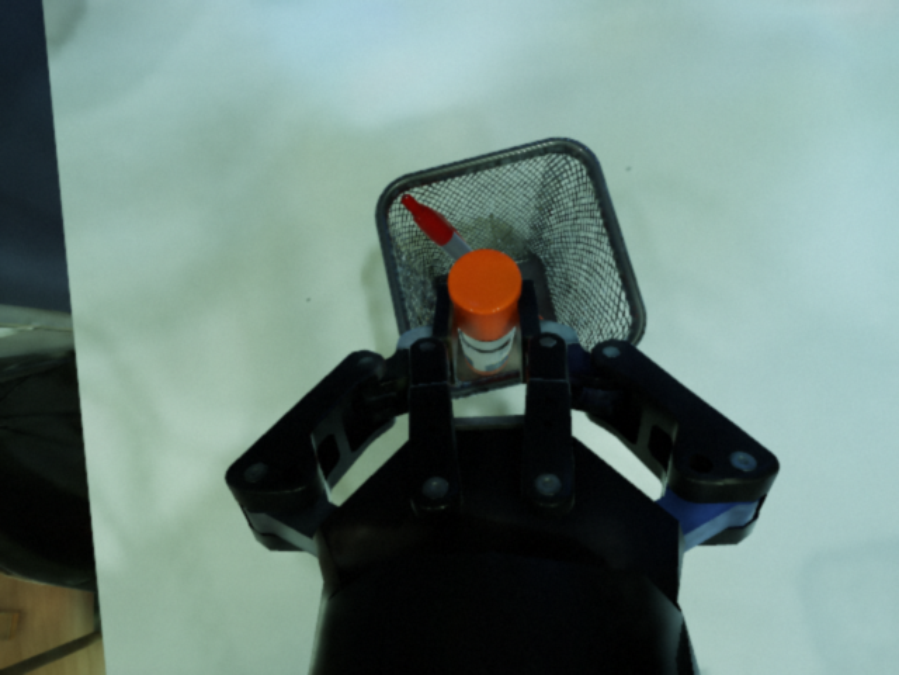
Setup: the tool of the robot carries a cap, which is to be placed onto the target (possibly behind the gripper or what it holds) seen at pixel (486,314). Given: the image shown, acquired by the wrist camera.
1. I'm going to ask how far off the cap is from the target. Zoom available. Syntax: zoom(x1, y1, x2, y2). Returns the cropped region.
zoom(410, 240, 560, 390)
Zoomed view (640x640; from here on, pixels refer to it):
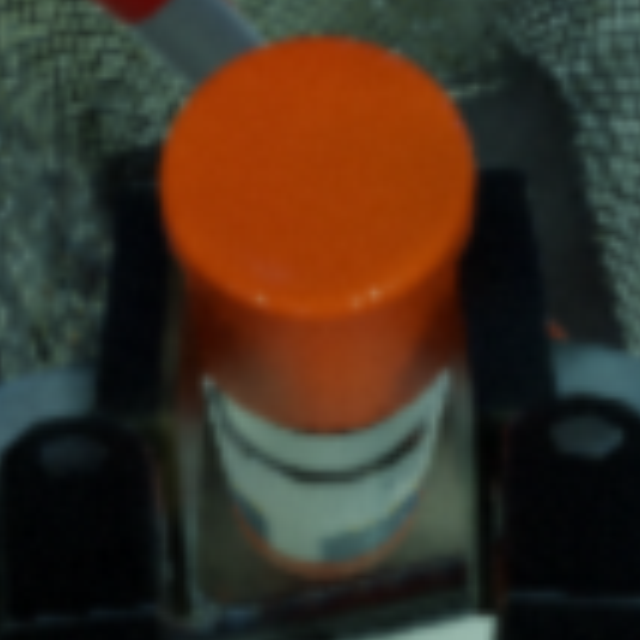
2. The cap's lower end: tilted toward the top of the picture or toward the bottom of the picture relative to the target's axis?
down
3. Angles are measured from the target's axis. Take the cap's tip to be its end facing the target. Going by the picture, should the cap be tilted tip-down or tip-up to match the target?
tip-up
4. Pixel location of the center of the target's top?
(325, 317)
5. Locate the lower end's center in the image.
(323, 298)
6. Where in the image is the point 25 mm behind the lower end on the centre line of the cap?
(315, 169)
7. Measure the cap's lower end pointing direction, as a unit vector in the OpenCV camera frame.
[0.09, 0.38, 0.92]
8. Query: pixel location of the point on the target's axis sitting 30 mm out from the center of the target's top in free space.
(325, 234)
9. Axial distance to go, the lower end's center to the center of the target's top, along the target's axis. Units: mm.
Hard to tell when looking along the axis: about 7 to 30 mm. A side view would help.
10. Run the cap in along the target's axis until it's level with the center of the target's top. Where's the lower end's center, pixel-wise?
(323, 322)
